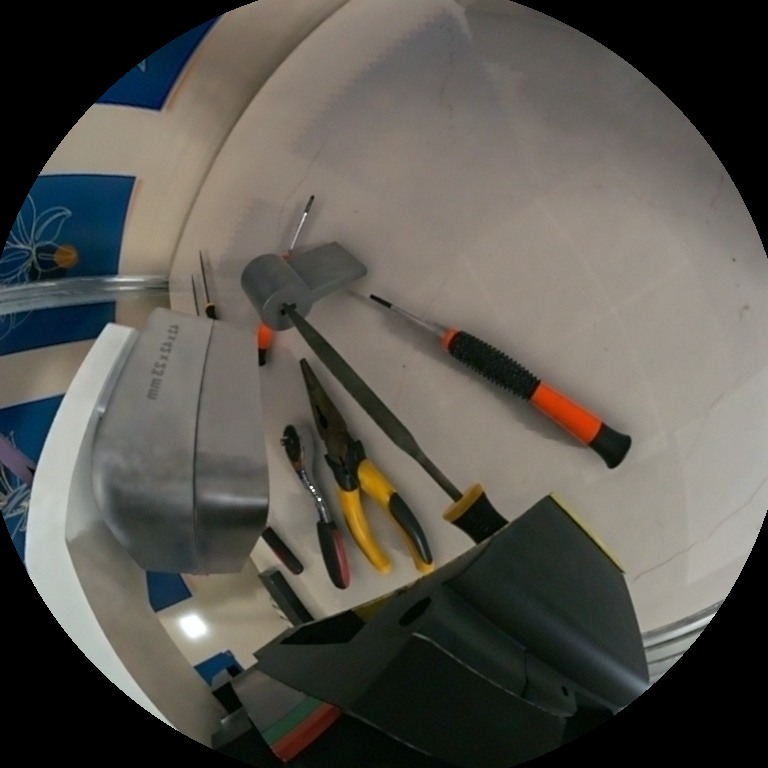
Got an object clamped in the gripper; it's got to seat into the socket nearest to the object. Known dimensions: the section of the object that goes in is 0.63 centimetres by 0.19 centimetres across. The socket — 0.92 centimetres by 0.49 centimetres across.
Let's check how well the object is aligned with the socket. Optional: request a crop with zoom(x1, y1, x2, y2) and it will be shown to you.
zoom(240, 260, 340, 360)
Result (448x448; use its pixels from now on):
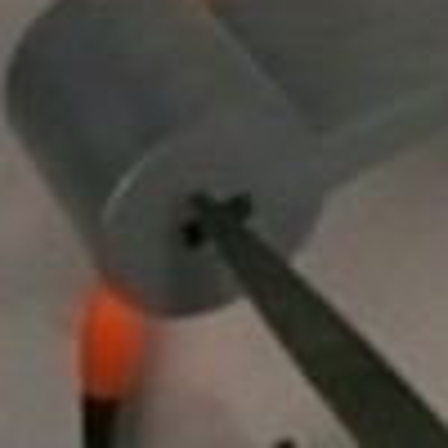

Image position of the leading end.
(194, 196)

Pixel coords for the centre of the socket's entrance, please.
(217, 220)

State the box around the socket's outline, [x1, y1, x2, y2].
[179, 188, 255, 252]

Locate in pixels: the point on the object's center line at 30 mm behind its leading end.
(340, 365)

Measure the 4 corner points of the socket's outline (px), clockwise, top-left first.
(179, 224), (248, 188), (255, 216), (187, 252)

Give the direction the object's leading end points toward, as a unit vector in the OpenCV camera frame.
[-0.65, -0.69, 0.31]

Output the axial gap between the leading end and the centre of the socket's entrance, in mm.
4 mm

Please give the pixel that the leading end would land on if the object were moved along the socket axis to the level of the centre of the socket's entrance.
(180, 176)

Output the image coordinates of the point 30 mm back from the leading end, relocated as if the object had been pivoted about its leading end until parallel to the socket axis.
(327, 374)

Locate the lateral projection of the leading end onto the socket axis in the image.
(232, 240)

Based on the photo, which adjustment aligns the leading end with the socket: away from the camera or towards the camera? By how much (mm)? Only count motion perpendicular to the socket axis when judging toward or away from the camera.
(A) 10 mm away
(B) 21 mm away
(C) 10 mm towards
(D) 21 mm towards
A

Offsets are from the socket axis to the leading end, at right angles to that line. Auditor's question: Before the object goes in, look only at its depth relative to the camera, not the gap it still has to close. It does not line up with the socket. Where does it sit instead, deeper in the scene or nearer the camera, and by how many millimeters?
Nearer the camera, 10 mm

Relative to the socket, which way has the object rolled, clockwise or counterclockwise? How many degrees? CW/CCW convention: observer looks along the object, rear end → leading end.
Unclear from this view: probably between 15 deg clockwise and 14 deg counterclockwise. A closer look or another angle would help.

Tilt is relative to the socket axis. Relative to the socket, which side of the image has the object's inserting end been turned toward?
Left

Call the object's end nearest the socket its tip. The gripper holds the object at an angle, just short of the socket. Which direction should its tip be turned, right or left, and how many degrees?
Right, 3 degrees

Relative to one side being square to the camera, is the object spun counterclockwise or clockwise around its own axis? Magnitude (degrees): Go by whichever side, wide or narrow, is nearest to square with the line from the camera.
Hard to tell from this view: somewhere between 38 deg clockwise and 8 deg clockwise. A closer look or another angle would help.
